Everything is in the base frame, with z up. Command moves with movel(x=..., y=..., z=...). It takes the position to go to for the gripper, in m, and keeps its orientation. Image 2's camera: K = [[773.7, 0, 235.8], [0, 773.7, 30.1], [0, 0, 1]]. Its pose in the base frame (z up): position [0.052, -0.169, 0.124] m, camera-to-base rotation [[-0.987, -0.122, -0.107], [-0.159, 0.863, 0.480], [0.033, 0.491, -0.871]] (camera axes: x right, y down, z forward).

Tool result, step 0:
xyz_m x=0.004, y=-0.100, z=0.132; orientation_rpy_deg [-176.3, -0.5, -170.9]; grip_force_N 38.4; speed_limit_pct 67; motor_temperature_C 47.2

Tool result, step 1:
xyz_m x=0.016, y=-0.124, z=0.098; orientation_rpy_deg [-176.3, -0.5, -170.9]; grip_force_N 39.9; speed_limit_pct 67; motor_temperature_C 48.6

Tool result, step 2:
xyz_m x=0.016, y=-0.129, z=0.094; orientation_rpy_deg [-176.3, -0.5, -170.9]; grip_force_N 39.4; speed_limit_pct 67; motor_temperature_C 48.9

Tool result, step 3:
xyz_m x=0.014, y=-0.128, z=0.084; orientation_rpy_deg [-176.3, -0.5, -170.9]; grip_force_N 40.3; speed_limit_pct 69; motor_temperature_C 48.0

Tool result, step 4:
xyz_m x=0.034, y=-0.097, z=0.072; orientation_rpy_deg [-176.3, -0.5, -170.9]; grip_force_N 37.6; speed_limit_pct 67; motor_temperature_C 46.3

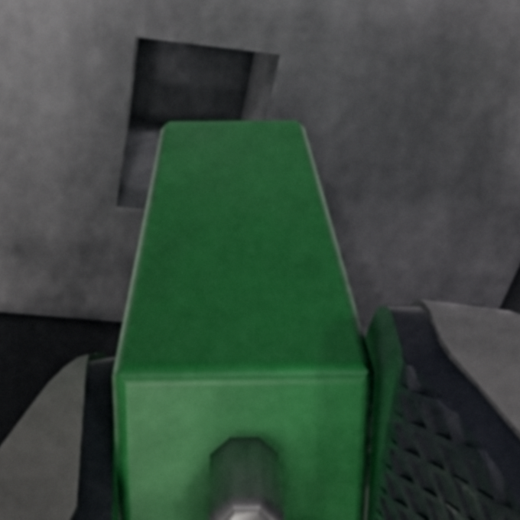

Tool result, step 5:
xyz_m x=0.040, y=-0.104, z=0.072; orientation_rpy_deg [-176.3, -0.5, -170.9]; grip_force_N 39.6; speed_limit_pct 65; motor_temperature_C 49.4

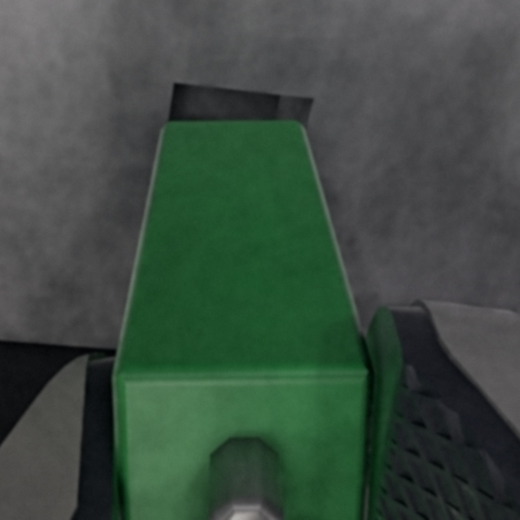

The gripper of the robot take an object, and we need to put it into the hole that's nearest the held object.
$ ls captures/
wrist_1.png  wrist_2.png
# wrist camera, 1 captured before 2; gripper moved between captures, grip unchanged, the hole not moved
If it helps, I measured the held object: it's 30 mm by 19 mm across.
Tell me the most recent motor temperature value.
49.4 C

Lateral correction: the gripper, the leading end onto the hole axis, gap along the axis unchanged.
movel(x=0.040, y=-0.100, z=0.072)

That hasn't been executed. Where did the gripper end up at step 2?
x=0.016, y=-0.129, z=0.094
